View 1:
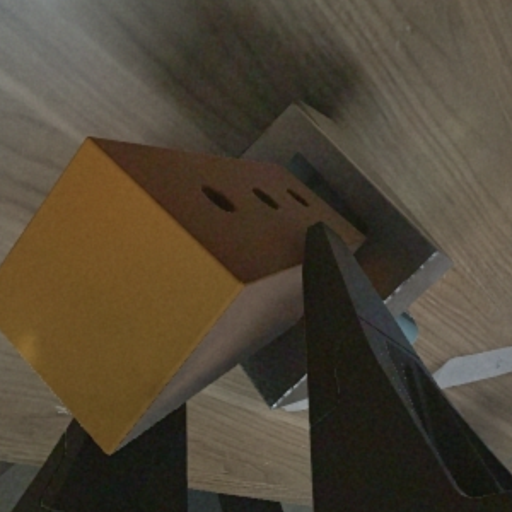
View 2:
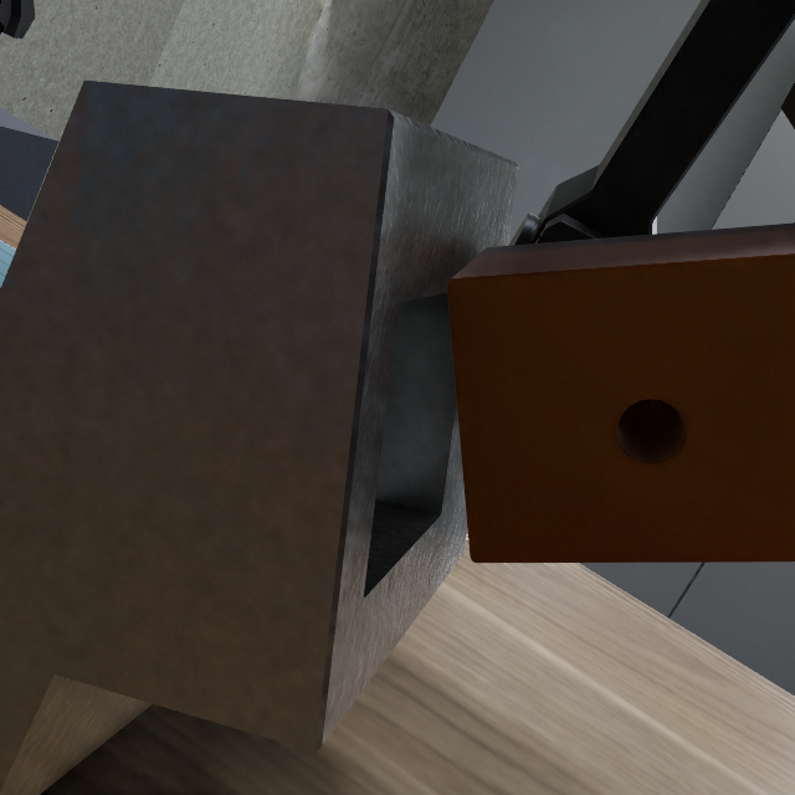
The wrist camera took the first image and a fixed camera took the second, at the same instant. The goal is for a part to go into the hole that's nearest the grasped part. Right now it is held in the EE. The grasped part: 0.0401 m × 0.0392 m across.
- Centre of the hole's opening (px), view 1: (292, 227)
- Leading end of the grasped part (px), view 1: (288, 244)
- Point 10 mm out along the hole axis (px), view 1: (281, 222)
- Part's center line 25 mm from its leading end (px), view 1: (262, 251)
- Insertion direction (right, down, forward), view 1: [0.39, 0.22, 0.90]
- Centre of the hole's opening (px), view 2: (423, 426)
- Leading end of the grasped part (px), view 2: (477, 390)
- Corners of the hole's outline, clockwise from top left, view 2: (399, 302), (472, 286), (441, 514), (363, 599)
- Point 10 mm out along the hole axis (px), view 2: (487, 438)
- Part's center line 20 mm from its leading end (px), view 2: (611, 384)
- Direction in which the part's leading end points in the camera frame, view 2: [-0.97, 0.04, 0.22]
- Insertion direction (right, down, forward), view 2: [-0.95, -0.17, 0.27]
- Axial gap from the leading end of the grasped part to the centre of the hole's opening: 6.6 mm
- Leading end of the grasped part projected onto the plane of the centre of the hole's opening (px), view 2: (435, 382)
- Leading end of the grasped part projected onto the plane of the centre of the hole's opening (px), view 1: (295, 246)

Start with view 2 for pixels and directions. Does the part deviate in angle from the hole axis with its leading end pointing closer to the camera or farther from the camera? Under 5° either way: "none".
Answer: none

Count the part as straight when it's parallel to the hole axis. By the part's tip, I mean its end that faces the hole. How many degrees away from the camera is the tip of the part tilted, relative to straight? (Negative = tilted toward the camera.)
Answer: -3°

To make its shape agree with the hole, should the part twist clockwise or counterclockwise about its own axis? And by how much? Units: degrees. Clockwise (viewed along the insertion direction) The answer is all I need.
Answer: 5° clockwise

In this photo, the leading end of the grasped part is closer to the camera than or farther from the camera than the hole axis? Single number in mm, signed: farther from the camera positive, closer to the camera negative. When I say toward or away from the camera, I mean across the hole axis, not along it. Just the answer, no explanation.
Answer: 2.5

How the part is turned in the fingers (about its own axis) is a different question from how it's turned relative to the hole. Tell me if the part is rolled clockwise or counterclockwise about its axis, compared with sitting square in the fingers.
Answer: Counterclockwise

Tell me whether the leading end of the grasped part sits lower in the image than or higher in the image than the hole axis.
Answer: Higher

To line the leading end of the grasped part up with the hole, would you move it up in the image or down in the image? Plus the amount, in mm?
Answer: 6.9 mm down

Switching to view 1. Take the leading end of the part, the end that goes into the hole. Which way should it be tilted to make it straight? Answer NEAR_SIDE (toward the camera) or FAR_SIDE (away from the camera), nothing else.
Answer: NEAR_SIDE

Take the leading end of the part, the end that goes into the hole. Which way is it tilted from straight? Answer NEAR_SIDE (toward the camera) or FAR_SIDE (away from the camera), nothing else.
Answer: FAR_SIDE
